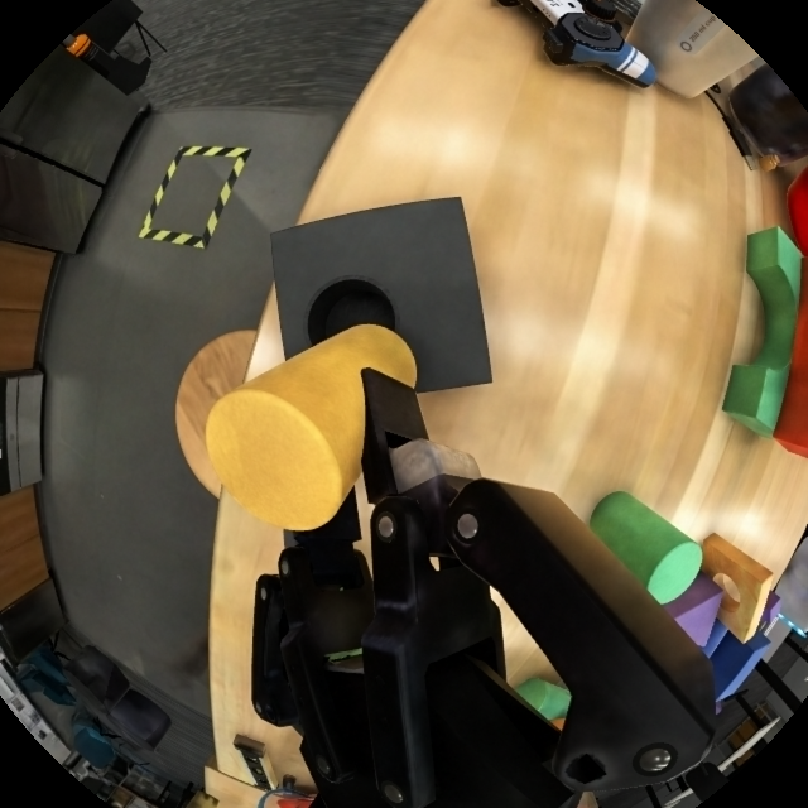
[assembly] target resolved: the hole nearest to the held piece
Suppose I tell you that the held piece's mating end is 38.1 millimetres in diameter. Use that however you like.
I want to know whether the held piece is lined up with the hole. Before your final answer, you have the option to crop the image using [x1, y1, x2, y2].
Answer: [240, 230, 540, 530]
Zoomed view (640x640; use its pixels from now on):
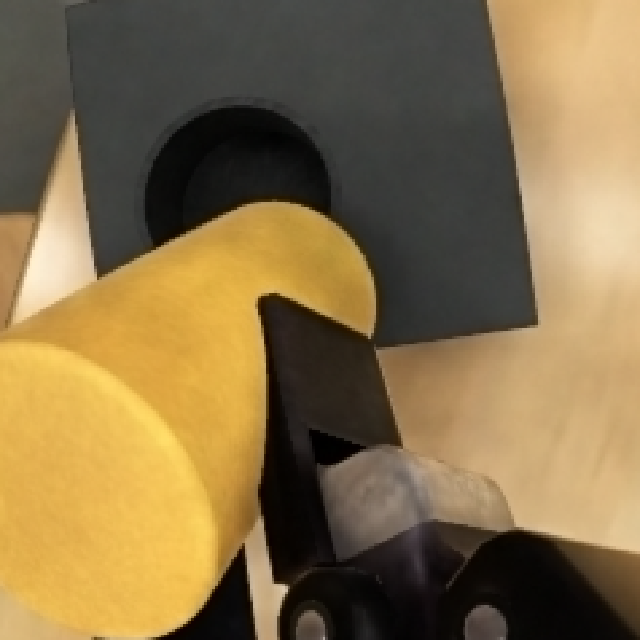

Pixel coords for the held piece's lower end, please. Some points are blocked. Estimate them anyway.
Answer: [279, 298]

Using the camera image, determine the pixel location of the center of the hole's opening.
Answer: [234, 198]

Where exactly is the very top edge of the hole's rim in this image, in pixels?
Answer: [235, 105]

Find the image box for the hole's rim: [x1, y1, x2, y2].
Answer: [144, 105, 330, 294]

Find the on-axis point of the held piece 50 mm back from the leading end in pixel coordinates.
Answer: [157, 412]

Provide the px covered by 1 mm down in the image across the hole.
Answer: 4.9

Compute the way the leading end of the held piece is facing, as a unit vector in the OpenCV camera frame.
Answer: [0.24, -0.38, 0.89]

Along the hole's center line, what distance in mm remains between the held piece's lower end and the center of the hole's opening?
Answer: Hard to tell from nearly end-on: probably 2 to 18 mm. A look from the side would help.

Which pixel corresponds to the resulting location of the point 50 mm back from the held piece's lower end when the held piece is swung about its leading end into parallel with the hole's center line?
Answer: [220, 316]

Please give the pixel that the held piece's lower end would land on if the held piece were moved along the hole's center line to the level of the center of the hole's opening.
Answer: [285, 296]

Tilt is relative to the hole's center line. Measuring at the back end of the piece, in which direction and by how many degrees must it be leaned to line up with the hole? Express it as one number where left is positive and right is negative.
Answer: -11°

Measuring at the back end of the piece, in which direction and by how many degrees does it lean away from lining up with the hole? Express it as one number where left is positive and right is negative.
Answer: +11°

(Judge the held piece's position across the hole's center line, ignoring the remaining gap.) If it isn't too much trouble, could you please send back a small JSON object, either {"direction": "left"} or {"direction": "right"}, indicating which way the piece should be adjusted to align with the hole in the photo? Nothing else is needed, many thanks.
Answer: {"direction": "left"}

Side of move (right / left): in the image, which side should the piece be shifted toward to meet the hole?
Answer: Left

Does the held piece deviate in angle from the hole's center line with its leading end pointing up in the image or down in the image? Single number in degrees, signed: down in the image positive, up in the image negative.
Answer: -15

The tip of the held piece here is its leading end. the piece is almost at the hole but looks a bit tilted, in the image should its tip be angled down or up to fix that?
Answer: its tip should be angled down.

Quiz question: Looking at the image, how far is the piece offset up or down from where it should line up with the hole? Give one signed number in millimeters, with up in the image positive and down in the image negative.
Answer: -19.9 mm

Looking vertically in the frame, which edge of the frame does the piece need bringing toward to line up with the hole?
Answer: The top edge
